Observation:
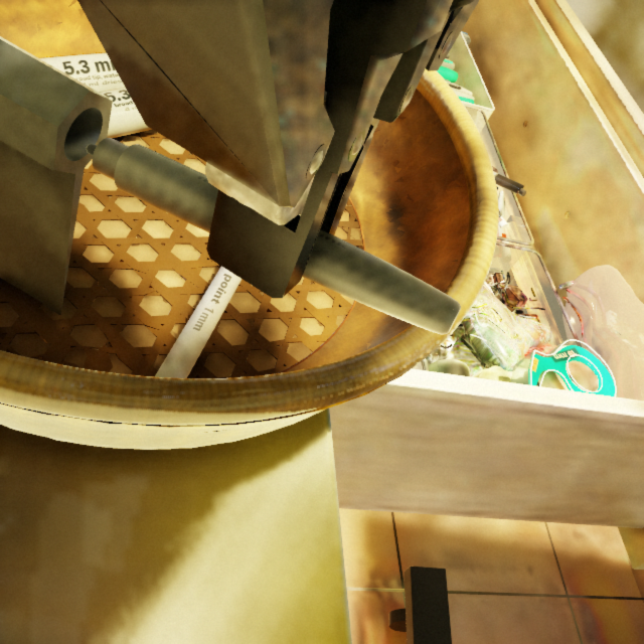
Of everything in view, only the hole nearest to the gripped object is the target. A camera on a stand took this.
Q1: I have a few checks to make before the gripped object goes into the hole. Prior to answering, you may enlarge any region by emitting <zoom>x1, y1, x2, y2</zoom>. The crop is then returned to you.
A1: <zoom>0, 60, 260, 320</zoom>
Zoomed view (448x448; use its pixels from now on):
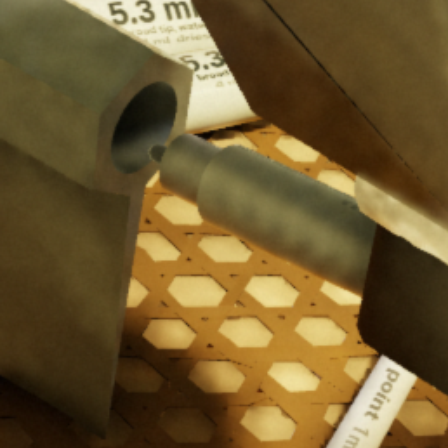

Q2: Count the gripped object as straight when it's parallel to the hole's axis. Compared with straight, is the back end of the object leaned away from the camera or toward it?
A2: Toward the camera

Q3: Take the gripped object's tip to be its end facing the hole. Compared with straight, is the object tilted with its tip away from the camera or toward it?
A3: It's tilted with its tip away from the camera.
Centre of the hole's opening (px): (144, 128)
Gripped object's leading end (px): (151, 149)
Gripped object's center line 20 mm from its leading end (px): (263, 204)
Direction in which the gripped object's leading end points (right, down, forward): [-0.87, -0.44, 0.22]
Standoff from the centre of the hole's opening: 1.9 mm
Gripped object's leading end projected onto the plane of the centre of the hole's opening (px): (139, 143)
